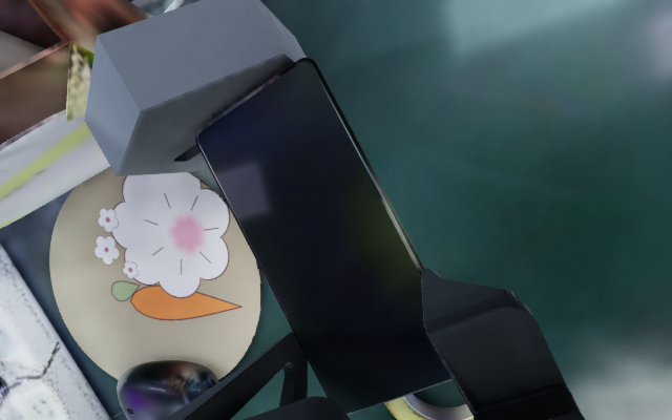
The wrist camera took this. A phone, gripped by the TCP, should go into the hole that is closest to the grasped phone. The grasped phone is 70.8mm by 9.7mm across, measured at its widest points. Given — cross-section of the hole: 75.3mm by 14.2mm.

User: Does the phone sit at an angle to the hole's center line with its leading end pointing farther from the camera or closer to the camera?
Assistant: Farther
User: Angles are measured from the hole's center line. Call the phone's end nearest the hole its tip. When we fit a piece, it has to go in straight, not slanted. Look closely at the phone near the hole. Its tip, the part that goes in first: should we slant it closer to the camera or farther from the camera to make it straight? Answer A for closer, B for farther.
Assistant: A
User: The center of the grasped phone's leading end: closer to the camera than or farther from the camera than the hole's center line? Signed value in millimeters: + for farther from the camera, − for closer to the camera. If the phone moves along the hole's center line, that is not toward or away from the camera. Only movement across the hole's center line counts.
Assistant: -30.1
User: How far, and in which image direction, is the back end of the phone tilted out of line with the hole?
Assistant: 2.0° to the left
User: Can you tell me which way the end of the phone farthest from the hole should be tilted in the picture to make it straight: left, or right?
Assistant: Right
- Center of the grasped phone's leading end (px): (250, 97)
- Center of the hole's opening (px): (228, 127)
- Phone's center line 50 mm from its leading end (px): (298, 189)
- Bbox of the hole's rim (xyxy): [171, 86, 286, 161]
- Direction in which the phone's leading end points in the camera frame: [-0.46, -0.89, 0.02]
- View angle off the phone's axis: 66.0 degrees
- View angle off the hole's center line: 70.8 degrees
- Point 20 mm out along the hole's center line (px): (245, 158)
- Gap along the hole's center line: 2.5 mm
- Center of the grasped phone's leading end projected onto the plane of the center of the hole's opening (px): (248, 92)
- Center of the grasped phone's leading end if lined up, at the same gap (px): (230, 131)
